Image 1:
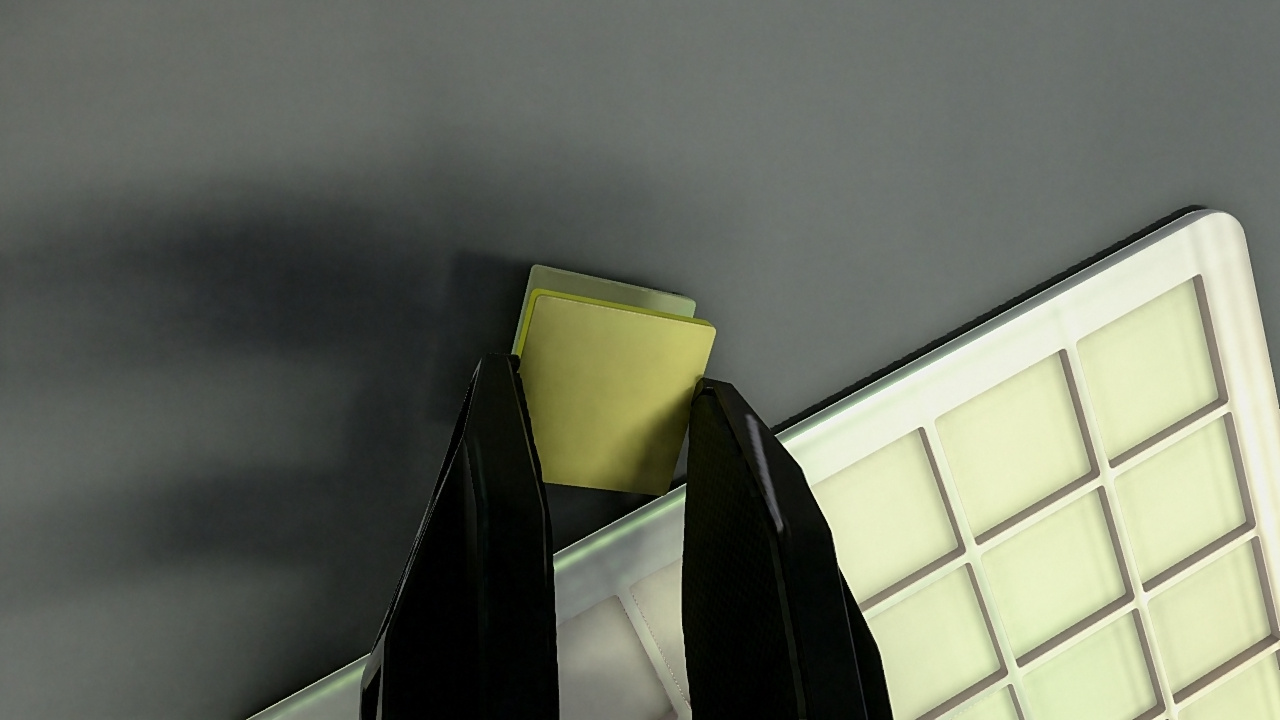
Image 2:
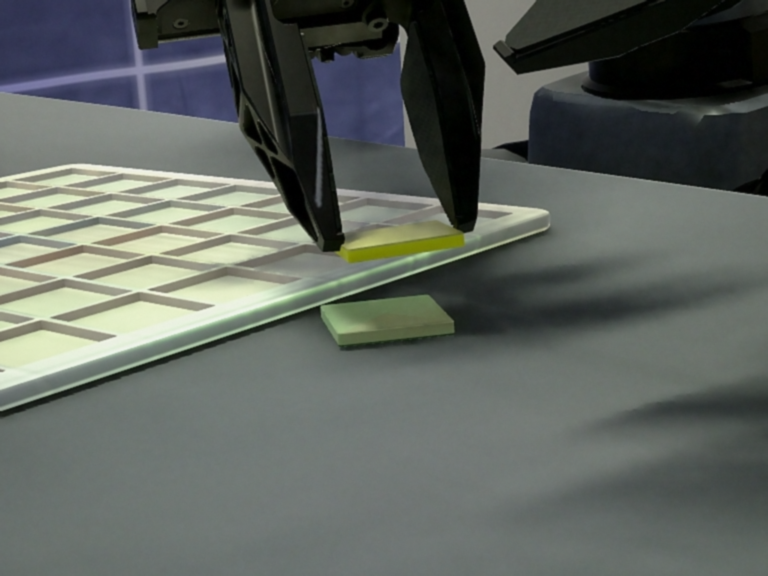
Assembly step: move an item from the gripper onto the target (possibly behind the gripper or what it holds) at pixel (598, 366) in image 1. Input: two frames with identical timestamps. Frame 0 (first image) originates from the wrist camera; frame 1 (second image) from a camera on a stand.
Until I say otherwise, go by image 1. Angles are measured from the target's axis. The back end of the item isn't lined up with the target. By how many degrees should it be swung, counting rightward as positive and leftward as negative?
-2°
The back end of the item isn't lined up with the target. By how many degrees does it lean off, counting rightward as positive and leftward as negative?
+2°
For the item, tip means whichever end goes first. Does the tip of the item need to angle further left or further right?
Further right
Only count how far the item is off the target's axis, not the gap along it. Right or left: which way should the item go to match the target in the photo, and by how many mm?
Right, 3.5 mm
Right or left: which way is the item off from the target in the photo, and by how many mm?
Left, 3.5 mm
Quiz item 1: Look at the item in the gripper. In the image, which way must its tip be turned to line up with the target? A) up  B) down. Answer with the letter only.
B
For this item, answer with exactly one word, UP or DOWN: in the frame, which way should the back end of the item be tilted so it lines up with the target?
UP
